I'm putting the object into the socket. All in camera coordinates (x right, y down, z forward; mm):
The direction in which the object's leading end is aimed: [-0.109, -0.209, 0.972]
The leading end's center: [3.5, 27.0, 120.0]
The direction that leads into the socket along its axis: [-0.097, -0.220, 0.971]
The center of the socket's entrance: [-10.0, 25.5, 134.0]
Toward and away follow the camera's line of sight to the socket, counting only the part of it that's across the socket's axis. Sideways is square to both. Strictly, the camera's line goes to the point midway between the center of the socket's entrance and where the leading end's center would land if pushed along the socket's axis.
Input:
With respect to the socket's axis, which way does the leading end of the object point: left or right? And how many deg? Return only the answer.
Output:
1 degree left

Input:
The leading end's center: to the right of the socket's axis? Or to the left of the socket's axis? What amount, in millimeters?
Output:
12.1 mm right

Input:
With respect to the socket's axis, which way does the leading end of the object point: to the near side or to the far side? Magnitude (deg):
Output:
1 degree to the far side
